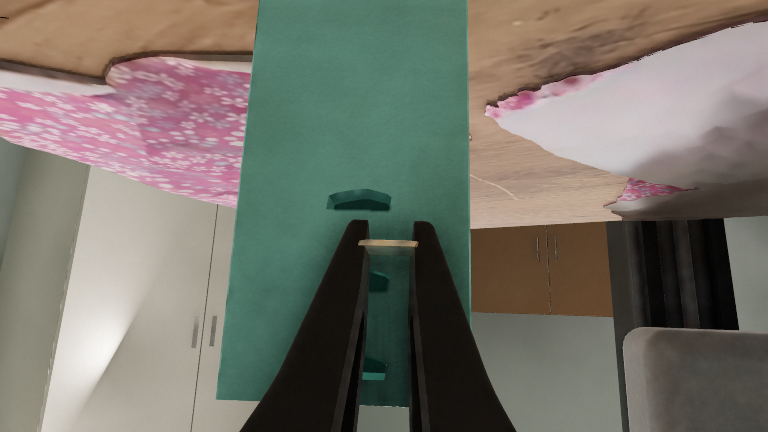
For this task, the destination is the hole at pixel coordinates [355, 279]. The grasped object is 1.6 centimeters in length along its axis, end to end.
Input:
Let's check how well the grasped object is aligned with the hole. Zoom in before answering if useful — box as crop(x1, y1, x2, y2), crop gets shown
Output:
crop(290, 140, 510, 360)
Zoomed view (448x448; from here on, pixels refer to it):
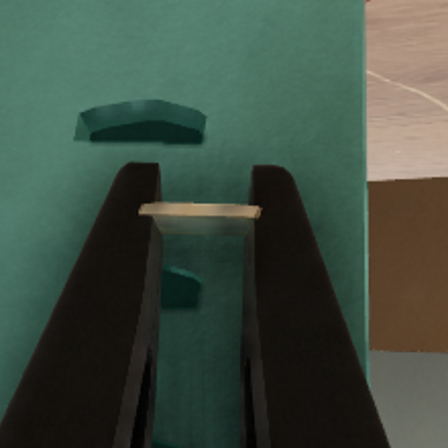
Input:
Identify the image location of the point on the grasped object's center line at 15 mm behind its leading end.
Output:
(199, 209)
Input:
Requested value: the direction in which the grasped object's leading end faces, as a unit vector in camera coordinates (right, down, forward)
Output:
[0.02, 0.19, 0.98]
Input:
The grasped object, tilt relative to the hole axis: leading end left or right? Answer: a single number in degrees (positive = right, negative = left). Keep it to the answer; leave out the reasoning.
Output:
0
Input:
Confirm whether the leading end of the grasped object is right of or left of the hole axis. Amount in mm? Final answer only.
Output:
right, 7.4 mm
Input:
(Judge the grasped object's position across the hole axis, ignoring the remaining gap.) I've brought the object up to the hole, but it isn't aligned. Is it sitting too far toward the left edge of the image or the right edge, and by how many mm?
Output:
The right edge, 7.4 mm
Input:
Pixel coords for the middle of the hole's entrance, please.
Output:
(133, 283)
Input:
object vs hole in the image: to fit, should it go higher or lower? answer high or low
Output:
low
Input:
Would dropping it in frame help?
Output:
Yes
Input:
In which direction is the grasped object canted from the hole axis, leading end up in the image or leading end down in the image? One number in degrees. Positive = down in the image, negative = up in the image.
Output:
-1
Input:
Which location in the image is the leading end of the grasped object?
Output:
(200, 229)
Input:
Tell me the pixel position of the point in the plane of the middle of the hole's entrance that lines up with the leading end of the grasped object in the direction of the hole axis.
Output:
(201, 240)
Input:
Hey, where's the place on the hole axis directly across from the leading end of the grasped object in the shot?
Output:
(123, 277)
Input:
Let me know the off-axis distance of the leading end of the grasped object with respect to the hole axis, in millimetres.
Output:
8.7 mm
